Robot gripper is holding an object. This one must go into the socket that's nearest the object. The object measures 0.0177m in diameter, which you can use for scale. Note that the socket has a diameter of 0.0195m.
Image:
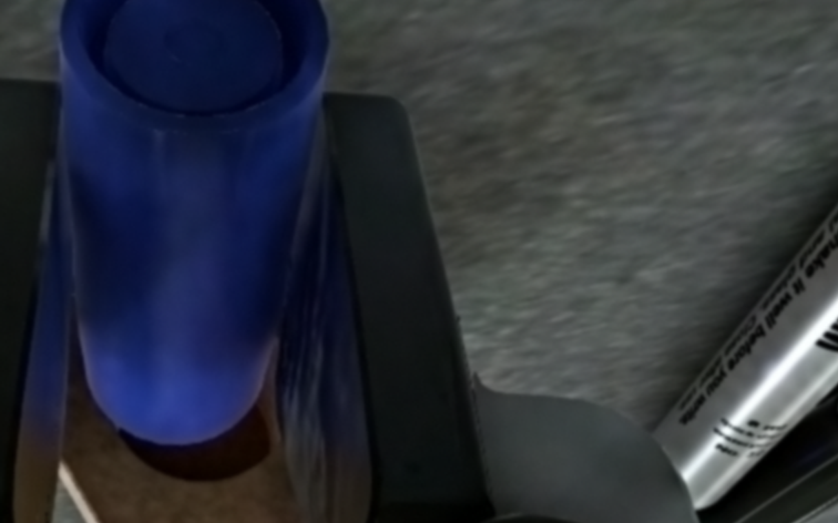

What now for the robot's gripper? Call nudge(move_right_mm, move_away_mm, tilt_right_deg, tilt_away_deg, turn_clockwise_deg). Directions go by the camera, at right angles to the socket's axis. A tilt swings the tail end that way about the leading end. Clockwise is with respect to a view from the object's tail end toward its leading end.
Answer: nudge(2.8, 0.2, 0, -10, 0)
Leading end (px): (175, 364)
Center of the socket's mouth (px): (201, 388)
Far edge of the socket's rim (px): (209, 300)
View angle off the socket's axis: 15.4°
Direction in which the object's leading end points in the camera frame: [-0.08, 0.47, 0.88]
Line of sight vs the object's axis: 26.5°

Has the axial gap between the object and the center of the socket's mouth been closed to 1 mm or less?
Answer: No
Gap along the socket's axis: 8.3 mm
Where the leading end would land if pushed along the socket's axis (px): (174, 387)
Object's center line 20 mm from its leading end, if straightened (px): (179, 293)
